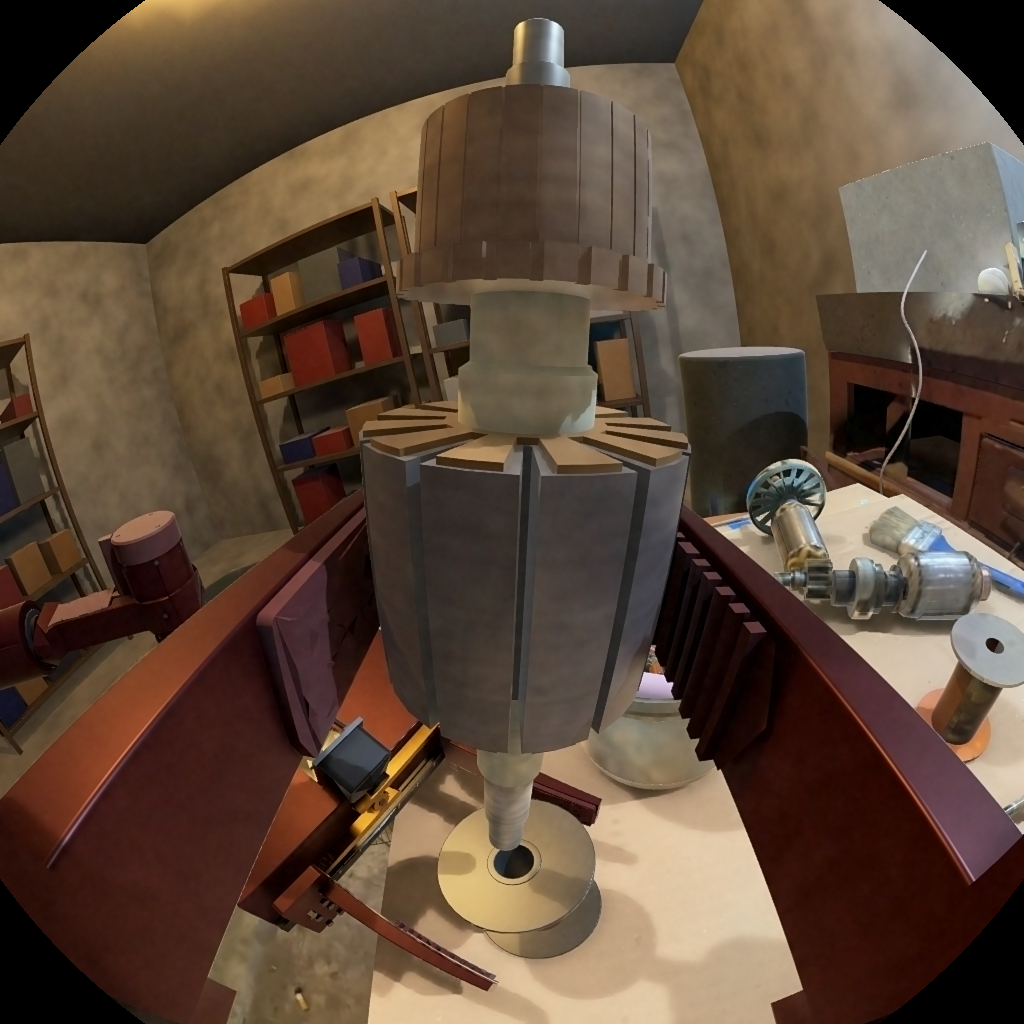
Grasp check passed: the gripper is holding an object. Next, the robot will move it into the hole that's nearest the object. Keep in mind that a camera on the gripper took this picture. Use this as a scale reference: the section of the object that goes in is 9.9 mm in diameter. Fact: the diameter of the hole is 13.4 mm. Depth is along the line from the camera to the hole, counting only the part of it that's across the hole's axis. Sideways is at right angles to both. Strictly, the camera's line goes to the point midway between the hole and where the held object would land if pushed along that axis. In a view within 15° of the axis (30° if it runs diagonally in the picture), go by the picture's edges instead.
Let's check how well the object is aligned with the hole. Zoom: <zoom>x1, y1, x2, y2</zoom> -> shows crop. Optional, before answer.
<zoom>440, 780, 570, 910</zoom>
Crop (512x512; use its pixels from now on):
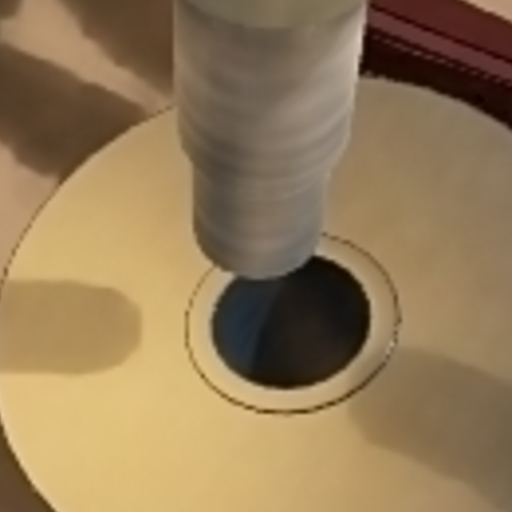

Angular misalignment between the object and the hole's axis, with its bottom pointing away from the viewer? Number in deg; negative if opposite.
6

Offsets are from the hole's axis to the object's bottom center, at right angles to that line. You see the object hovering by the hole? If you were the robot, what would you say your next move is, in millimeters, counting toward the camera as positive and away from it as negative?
-1.0 mm

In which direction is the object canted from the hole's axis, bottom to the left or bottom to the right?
left

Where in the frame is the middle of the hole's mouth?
[290, 320]

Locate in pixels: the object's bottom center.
[257, 229]

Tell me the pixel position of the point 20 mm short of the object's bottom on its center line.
[263, 117]

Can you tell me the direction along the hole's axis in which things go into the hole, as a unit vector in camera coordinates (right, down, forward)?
[0.19, 0.91, 0.37]

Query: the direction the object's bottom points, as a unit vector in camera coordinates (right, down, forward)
[-0.03, 0.92, 0.38]

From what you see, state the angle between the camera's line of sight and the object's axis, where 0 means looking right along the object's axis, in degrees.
25 degrees

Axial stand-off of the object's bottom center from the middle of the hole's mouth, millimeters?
21.9 mm

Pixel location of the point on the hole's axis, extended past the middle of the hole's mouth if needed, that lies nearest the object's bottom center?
[238, 225]

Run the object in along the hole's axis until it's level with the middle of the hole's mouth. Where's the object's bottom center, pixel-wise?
[308, 323]
